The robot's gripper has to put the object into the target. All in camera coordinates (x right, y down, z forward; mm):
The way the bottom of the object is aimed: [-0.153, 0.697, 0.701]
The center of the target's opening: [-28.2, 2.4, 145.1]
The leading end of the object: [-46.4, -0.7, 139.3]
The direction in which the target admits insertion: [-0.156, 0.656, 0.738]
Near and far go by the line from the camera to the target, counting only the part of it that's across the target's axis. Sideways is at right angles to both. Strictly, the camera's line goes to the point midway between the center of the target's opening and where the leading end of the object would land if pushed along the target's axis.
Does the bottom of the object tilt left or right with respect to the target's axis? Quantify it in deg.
0 degrees
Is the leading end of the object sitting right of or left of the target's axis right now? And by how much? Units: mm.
left, 18.9 mm
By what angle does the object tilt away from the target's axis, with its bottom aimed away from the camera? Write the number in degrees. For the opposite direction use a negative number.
-3
